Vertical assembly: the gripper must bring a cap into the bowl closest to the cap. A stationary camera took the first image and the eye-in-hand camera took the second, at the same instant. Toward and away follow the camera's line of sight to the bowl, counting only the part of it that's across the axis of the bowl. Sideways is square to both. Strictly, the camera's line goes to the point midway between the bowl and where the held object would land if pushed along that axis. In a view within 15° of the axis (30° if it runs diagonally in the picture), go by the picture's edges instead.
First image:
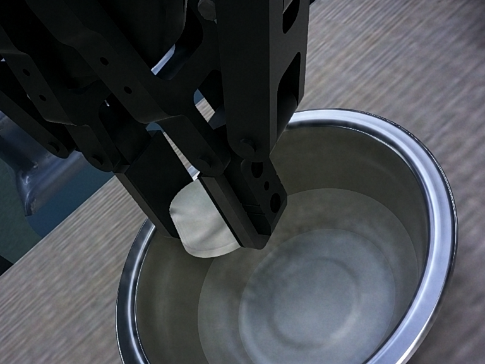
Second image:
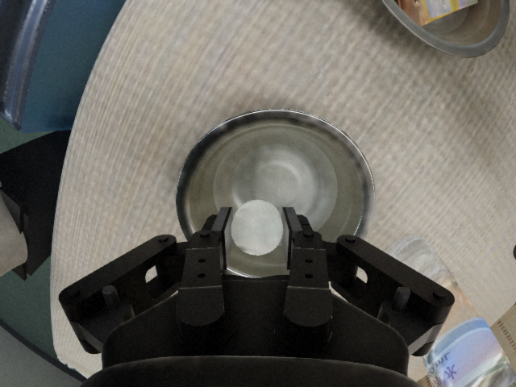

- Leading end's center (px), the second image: (257, 224)
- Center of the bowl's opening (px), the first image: (262, 244)
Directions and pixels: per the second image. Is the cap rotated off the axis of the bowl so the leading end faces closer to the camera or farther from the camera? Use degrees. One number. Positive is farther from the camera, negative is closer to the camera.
18
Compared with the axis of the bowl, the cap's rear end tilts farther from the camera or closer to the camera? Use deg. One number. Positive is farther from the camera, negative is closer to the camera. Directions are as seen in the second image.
-18
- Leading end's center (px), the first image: (222, 229)
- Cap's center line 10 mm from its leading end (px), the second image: (256, 228)
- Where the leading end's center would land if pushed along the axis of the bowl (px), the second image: (257, 216)
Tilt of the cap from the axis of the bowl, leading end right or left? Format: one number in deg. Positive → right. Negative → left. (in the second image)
-1
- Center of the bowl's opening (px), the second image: (276, 214)
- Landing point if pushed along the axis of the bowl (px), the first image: (235, 244)
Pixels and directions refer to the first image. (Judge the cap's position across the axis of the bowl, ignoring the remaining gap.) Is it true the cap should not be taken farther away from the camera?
Yes
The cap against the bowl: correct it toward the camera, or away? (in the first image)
toward the camera
